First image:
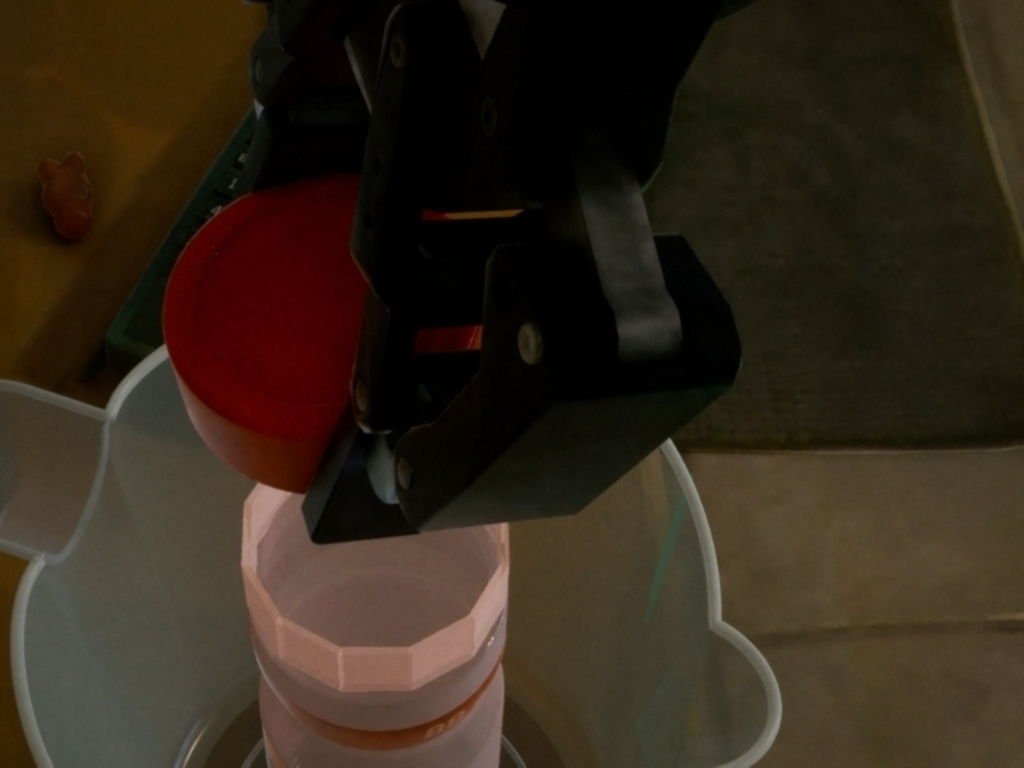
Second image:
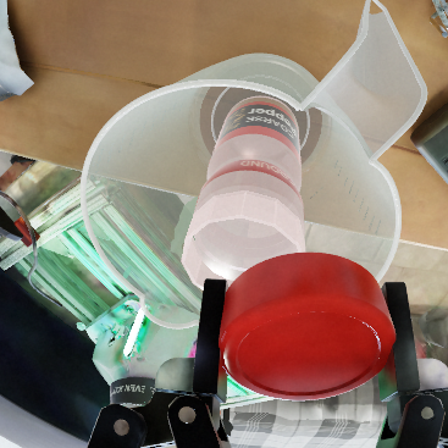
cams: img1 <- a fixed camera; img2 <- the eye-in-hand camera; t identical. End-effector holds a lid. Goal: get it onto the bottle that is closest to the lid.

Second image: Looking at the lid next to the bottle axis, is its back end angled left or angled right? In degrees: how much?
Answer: 2° right
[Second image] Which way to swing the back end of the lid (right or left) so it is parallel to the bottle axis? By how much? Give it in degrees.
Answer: 2° left
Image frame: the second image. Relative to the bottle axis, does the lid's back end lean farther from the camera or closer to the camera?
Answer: closer
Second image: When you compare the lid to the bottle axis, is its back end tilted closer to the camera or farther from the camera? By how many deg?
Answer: 5° closer
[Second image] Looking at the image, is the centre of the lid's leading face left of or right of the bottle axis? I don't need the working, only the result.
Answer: right
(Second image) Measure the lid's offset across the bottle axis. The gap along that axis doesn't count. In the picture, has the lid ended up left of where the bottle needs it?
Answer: No
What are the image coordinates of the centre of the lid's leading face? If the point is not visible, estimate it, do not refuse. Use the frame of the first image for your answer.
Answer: (337, 361)
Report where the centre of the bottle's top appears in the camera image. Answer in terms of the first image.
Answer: (375, 532)
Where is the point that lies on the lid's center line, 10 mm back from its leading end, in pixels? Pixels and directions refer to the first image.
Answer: (330, 329)
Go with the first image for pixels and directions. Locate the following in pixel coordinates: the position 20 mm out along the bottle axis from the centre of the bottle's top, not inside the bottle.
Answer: (373, 476)
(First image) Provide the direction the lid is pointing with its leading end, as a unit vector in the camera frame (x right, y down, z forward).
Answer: [0.06, 0.54, 0.84]
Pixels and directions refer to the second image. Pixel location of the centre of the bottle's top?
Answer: (242, 265)
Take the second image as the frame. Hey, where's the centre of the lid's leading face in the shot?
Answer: (303, 314)
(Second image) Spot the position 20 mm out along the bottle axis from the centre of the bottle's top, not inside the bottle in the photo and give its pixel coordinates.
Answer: (237, 306)
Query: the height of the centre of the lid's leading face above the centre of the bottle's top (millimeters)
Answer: 22.6
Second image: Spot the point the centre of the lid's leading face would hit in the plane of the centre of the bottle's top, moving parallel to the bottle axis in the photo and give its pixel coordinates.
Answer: (301, 267)
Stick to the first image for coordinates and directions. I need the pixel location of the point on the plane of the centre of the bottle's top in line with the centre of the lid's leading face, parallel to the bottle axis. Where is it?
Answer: (341, 429)
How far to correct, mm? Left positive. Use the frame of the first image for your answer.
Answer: -5.3 mm
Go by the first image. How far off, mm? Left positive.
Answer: 5.3 mm
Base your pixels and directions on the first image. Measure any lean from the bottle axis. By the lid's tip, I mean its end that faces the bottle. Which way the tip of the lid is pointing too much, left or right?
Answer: It points too much to the right.
